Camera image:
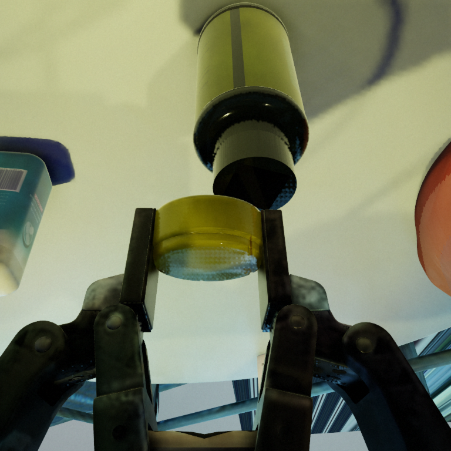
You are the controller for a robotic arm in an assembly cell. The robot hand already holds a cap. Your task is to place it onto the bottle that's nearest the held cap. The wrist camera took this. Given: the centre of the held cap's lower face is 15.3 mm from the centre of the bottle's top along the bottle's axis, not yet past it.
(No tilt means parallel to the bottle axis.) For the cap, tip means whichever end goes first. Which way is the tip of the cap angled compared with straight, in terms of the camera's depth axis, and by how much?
Toward the camera, 13°

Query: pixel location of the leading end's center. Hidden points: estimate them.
[208, 221]

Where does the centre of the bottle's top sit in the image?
[254, 188]

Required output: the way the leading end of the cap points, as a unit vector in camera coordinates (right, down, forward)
[-0.01, -0.91, 0.42]
